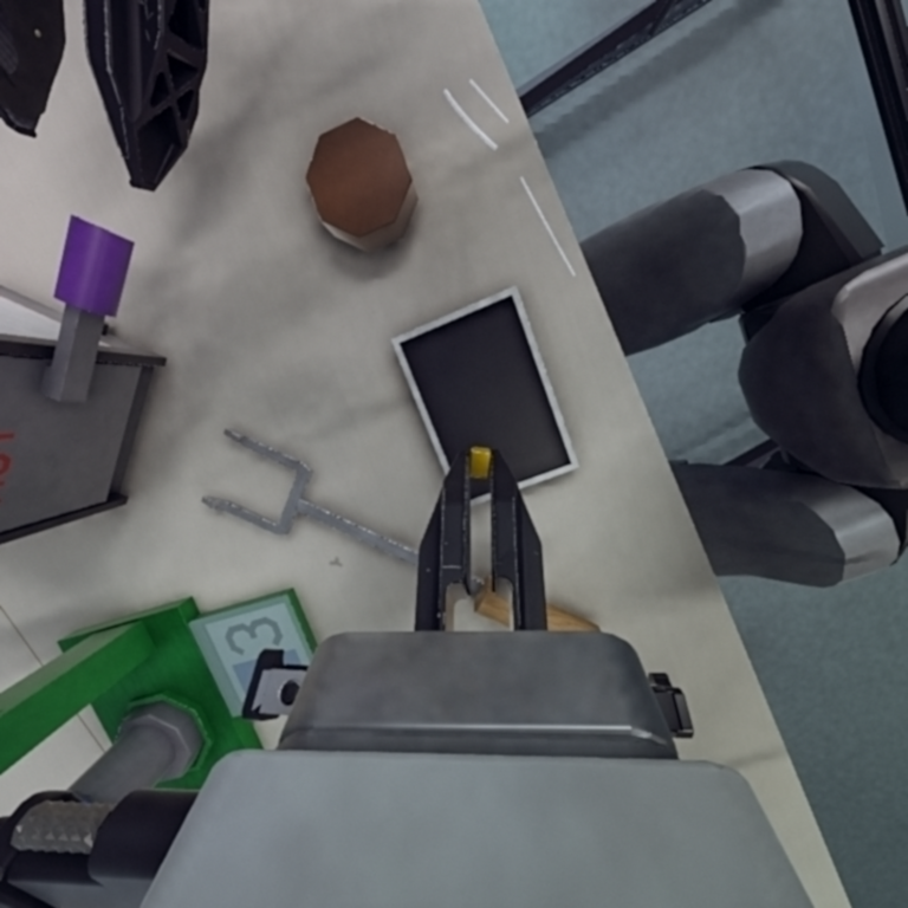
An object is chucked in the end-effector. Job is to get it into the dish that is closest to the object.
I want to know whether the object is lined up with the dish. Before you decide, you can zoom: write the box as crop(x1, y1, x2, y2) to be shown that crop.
crop(220, 240, 680, 700)
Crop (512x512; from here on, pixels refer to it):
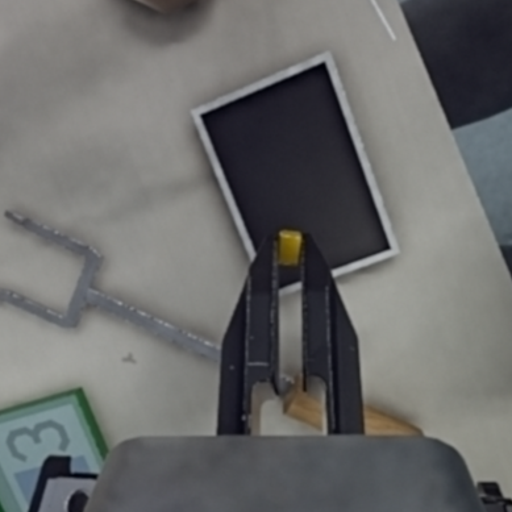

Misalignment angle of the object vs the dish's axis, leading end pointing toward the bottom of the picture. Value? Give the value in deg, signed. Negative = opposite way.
-1

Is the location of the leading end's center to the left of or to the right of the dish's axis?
left

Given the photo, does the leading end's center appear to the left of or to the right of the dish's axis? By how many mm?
left, 3 mm

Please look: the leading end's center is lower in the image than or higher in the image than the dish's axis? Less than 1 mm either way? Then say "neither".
lower

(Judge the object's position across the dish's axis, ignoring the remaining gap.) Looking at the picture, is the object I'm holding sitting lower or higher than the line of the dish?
lower

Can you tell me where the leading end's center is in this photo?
(289, 245)

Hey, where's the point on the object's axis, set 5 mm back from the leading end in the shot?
(289, 248)

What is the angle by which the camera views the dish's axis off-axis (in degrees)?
2 deg

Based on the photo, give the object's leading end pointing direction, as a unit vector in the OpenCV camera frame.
[0.08, -0.19, 0.98]

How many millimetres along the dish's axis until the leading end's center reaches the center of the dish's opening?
Can't tell exactly when looking along the axis: roughly 23 to 42 mm. A look from the side would settle it.

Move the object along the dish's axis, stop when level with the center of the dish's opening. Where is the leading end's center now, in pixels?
(289, 232)
